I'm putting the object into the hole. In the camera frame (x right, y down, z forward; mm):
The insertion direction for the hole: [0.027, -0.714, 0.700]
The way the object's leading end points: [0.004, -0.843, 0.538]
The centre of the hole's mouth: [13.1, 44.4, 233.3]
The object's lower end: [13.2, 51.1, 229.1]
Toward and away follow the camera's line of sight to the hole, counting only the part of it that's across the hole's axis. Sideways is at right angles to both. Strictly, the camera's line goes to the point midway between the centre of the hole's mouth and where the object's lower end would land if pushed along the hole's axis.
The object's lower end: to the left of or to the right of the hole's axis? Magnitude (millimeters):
right, 0.1 mm

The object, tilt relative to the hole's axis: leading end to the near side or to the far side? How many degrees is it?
near side, 11.9 degrees

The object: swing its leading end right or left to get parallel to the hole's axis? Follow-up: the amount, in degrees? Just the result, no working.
right, 0.7 degrees

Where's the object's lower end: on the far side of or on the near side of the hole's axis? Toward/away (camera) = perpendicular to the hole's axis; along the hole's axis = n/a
far side
